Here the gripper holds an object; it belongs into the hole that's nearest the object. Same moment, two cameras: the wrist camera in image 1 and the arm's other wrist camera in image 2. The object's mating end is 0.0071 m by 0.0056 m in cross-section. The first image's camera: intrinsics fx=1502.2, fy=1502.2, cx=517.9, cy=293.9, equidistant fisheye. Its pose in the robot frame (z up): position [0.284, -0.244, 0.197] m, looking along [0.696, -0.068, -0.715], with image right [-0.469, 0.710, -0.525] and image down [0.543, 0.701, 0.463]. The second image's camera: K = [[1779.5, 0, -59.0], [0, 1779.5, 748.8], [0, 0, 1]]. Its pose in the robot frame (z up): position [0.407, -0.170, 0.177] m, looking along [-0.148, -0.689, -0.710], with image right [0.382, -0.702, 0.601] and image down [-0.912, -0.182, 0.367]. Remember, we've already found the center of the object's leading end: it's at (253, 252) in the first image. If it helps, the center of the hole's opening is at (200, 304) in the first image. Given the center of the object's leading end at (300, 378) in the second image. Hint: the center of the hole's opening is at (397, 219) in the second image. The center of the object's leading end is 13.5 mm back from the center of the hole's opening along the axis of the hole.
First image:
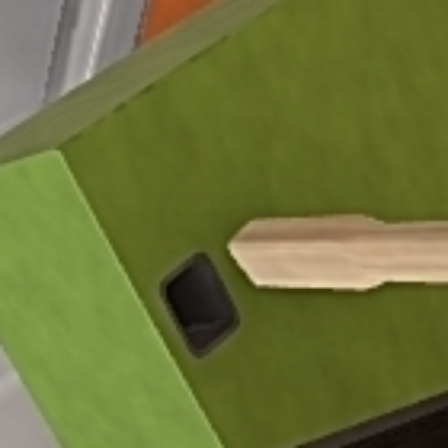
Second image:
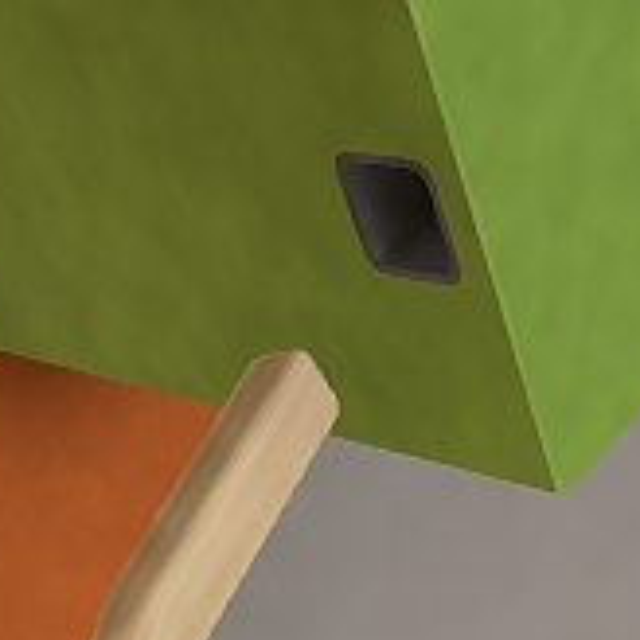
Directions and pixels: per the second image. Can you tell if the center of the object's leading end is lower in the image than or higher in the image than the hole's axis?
Lower
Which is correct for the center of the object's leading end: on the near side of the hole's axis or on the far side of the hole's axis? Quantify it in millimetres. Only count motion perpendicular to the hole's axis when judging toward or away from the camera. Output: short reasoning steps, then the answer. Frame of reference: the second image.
The second image: leading end at (300, 378), hole at (397, 219)
The first image: leading end at (253, 252), hole at (200, 304)
Let g be the gap along the axis, d the offset away from the second image's camera, and s the offset downward in the second image
s ≈ 3.7 mm
In the second image it looks 13.4 mm out along the axis: 0.82 g + 0.57 d - 0.01 s = 13.4
In the first image it looks -5.4 mm across the axis (down is positive): -0.89 d - 0.45 s = -5.4
Solving: g = 13.5 mm, d = 4.2 mm
So: Far side, 4.2 mm
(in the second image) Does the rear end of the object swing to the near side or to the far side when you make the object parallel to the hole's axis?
Far side
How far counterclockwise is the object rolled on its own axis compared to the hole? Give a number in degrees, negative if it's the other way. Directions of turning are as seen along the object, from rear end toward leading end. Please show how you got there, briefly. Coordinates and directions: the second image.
Across its leading end, its midline runs from (278, 345) to (321, 411)
Matched to the hole, that would run from (285, 344) to (315, 411)
So it's rolled about 10° counterclockwise
So: 10
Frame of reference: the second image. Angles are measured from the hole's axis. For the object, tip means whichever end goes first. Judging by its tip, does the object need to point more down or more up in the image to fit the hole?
down
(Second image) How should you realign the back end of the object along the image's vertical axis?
Tilt it up
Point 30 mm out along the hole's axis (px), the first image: (361, 281)
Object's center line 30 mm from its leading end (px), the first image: (378, 252)
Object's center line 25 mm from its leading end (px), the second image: (162, 607)
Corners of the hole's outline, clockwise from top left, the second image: (338, 160), (422, 168), (457, 278), (375, 265)
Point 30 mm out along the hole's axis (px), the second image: (147, 461)
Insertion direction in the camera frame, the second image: [0.69, -0.68, 0.23]
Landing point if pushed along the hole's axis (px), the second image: (407, 274)
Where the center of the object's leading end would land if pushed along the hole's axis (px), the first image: (185, 264)
